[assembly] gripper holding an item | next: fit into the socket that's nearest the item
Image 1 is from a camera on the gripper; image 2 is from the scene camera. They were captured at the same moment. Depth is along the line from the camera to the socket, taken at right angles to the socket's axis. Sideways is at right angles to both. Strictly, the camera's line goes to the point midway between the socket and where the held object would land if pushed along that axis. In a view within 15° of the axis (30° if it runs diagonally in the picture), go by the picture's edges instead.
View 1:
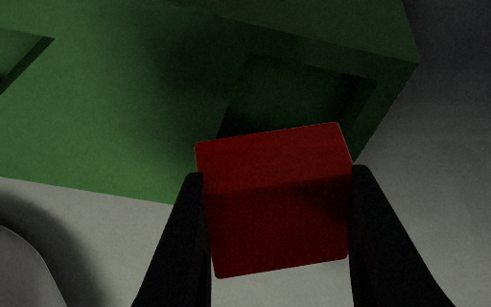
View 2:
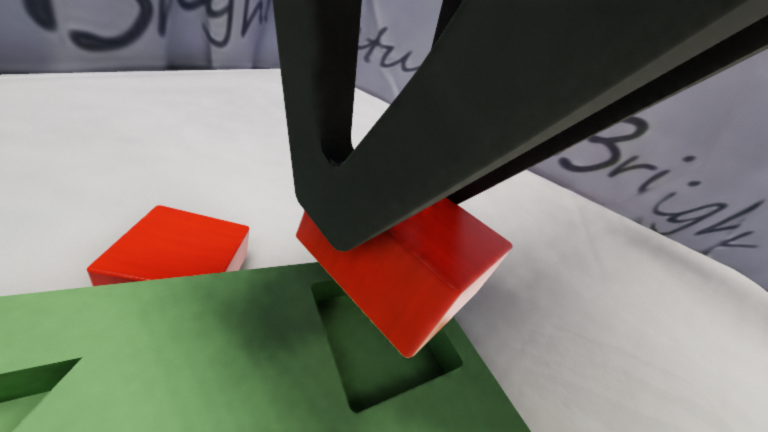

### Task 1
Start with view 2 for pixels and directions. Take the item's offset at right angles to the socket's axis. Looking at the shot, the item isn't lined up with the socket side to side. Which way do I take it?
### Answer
Right
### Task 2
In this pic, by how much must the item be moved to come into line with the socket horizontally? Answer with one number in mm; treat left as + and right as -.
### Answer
-5 mm
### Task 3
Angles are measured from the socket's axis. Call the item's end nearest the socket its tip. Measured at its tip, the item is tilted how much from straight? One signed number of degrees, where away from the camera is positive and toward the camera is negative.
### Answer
-8°
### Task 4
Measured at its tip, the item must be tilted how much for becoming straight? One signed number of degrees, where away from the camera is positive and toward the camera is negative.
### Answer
+8°
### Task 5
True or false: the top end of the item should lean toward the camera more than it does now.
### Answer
True
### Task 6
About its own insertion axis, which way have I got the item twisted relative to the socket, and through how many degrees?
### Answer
Counterclockwise, through 20 degrees.
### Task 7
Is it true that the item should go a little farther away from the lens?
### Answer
Yes
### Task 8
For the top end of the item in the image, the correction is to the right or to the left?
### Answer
left
